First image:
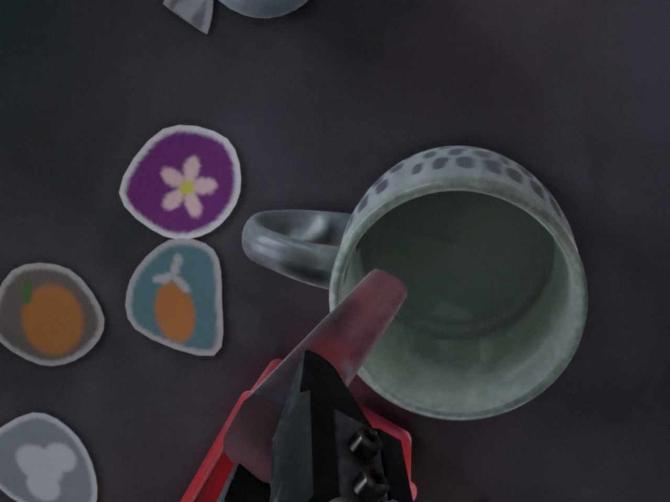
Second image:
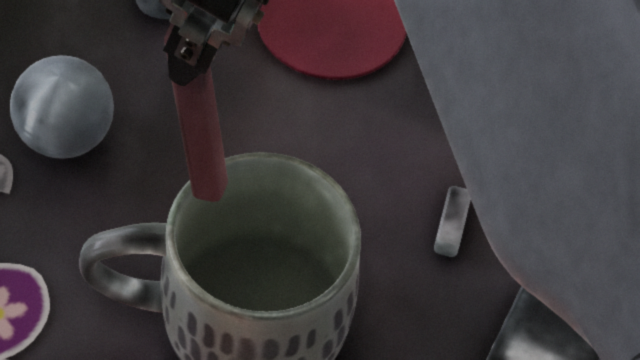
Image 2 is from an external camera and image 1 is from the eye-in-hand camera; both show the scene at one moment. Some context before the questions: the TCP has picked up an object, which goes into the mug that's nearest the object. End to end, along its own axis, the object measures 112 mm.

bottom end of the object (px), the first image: (381,296)
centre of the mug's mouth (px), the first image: (455,305)
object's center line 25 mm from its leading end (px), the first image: (364,316)
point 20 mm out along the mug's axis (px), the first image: (455,325)
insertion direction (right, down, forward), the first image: [0.15, -0.27, 0.95]
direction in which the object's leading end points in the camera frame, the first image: [0.26, -0.19, 0.95]
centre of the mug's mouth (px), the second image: (264,232)
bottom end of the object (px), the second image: (210,186)
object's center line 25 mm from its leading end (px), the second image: (204,155)
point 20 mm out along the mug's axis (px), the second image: (266,210)
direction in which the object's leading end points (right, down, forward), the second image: [0.05, 0.58, 0.81]
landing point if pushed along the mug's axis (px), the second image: (208,217)
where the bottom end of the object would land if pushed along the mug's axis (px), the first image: (388,271)
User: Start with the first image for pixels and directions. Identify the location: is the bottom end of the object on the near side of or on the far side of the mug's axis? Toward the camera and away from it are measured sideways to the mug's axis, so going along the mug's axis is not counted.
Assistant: near side
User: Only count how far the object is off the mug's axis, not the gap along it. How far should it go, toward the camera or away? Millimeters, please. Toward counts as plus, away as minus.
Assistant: -10.0 mm
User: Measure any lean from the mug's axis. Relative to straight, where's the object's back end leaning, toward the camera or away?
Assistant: It's leaning toward the camera.
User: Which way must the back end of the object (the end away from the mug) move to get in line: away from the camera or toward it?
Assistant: Away from the camera
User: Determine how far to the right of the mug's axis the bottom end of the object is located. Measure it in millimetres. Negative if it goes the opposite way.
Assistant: -26.3
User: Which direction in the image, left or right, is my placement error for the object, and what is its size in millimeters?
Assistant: Left, 26.3 mm
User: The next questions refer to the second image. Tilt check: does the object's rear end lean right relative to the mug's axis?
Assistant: no
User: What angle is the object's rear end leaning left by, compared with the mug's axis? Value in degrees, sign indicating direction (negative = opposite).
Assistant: 7.2
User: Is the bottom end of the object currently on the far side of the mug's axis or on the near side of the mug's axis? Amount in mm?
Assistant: far side, 6.1 mm
